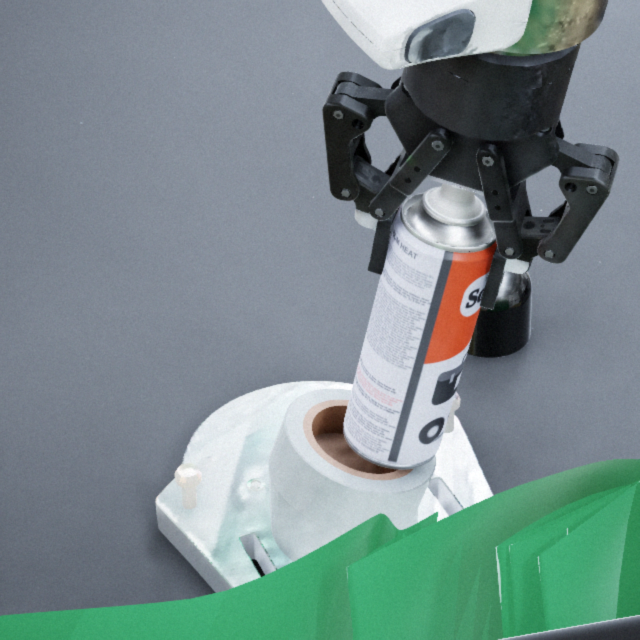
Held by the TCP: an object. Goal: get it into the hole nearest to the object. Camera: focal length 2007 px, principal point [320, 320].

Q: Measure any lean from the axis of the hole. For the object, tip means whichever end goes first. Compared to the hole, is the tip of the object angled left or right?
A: Right.

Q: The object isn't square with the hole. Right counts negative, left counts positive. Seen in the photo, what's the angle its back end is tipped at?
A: 6°

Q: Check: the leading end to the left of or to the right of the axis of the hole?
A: right

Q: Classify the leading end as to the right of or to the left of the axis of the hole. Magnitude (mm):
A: 14.3 mm right

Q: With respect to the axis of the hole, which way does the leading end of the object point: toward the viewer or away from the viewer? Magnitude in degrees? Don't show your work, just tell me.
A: 3 degrees away

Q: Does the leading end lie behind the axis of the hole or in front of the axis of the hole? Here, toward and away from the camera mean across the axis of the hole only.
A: behind
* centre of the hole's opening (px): [361, 439]
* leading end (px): [390, 438]
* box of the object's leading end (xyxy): [343, 407, 437, 470]
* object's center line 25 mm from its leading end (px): [400, 402]
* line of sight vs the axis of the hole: 54 degrees
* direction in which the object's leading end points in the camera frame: [-0.19, 0.79, 0.58]
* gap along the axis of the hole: 3.4 mm
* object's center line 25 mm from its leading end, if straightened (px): [405, 402]
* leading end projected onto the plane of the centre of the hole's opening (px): [388, 443]
